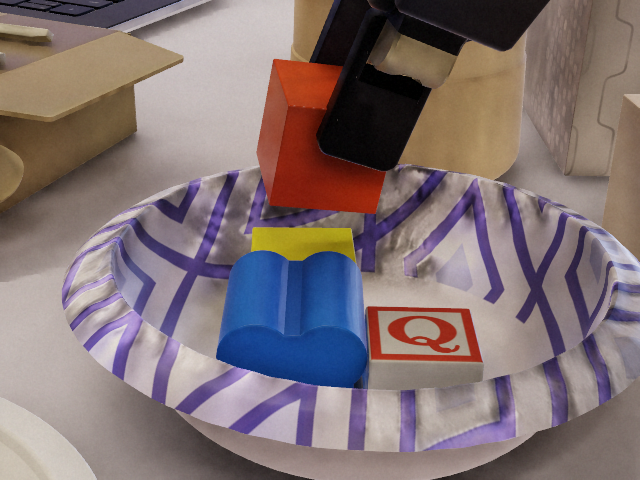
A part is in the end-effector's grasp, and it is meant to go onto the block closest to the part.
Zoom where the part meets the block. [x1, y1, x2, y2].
[170, 120, 410, 360]
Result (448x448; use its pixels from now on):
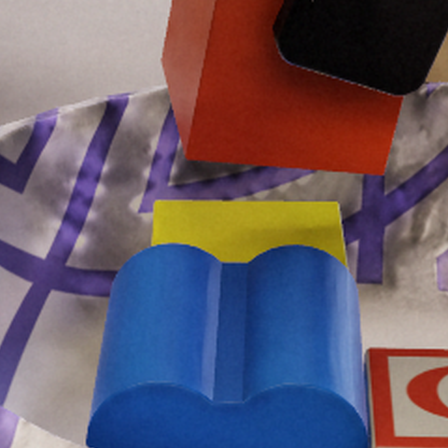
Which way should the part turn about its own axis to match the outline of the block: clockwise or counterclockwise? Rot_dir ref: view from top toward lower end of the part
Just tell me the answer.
Clockwise
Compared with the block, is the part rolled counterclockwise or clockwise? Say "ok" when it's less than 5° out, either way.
Counterclockwise
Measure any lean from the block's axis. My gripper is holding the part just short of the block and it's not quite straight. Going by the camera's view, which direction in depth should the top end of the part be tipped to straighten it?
Away from the camera
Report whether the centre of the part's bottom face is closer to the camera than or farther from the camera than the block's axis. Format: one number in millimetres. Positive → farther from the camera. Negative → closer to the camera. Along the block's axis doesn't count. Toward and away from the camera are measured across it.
1
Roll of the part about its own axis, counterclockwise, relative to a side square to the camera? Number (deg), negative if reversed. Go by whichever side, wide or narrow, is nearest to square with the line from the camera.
15.4
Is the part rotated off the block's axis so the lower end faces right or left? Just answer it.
Left
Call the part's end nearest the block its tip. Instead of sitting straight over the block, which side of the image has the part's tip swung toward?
Left
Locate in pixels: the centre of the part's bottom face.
[269, 117]
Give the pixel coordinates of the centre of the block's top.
[248, 240]
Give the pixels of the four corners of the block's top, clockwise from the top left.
[152, 198], [339, 199], [352, 285], [148, 284]
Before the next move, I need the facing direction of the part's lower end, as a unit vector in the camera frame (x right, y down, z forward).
[-0.19, 0.84, 0.51]
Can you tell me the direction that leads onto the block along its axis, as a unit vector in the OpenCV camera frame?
[-0.02, 0.90, 0.44]
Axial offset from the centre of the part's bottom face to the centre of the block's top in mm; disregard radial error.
20 mm
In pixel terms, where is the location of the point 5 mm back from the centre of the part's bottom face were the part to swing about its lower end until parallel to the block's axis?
[269, 85]
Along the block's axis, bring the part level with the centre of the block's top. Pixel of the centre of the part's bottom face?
[266, 238]
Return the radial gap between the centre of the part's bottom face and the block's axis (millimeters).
3
